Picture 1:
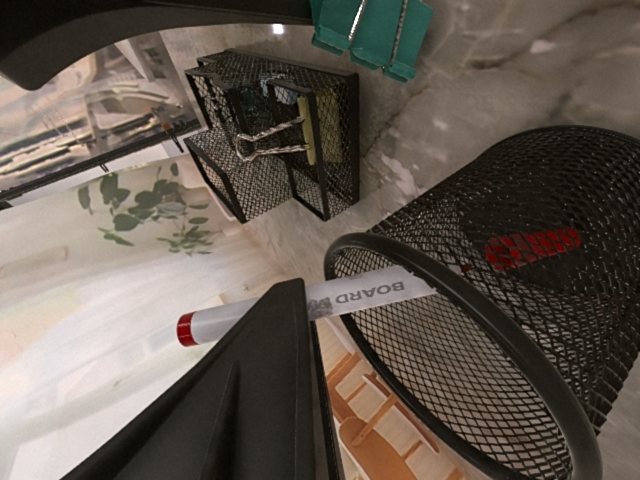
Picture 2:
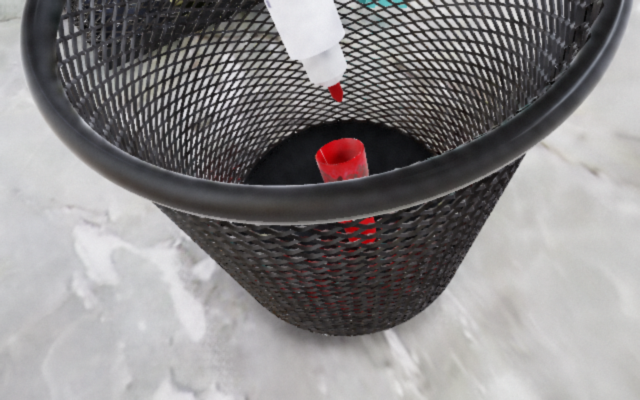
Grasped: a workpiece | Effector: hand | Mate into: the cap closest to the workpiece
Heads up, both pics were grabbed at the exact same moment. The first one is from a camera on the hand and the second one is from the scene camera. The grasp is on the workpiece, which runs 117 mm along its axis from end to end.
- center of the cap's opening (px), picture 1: [497, 253]
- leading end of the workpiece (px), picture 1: [472, 266]
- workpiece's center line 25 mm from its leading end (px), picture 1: [409, 280]
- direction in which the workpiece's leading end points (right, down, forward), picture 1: [0.97, -0.23, -0.03]
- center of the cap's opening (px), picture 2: [339, 151]
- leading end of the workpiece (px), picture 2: [340, 102]
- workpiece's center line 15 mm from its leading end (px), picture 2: [317, 45]
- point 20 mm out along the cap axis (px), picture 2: [321, 84]
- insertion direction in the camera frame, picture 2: [0.25, 0.77, 0.59]
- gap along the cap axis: 15.8 mm
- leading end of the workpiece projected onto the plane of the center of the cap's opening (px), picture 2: [353, 154]
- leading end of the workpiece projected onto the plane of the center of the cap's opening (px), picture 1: [508, 258]
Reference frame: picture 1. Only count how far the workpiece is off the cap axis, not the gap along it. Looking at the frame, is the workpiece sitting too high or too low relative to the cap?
Too low
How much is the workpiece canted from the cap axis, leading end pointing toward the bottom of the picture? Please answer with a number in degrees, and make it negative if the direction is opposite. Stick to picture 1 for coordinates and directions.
-1
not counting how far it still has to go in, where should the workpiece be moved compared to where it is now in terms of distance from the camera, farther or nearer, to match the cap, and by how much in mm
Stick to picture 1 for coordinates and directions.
farther, 4.4 mm
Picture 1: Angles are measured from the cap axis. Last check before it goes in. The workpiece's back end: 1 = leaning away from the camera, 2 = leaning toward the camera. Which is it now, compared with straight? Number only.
1
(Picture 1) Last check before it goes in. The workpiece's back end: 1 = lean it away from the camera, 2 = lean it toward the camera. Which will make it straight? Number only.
2
